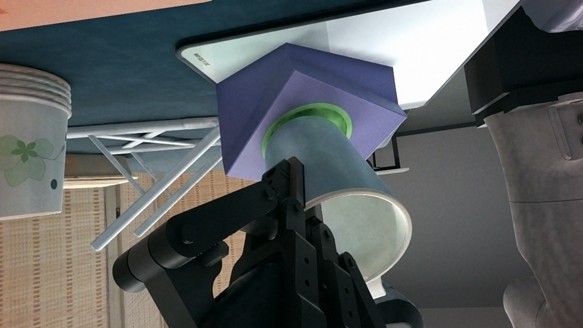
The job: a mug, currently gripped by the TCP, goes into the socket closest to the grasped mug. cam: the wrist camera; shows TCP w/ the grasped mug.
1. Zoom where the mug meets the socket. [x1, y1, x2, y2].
[190, 50, 430, 290]
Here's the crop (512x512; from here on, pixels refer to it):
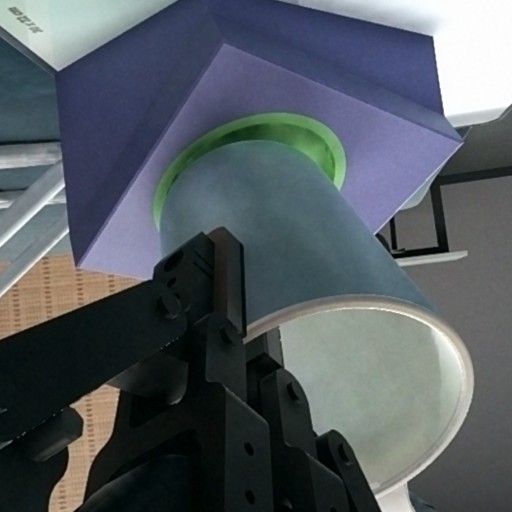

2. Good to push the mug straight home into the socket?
Not yet. Swing the mug's rear end 16.9° away from the camera, pivoting on its leading end. Move the mug 5.2 mm right. Then push it straight in.
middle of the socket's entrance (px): (251, 194)
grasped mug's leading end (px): (247, 218)
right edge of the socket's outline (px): (334, 158)
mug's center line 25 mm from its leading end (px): (261, 256)
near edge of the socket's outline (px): (226, 133)
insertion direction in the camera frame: [-0.27, -0.73, 0.63]
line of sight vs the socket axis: 48.7°
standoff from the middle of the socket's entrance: 10.2 mm
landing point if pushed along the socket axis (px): (238, 199)
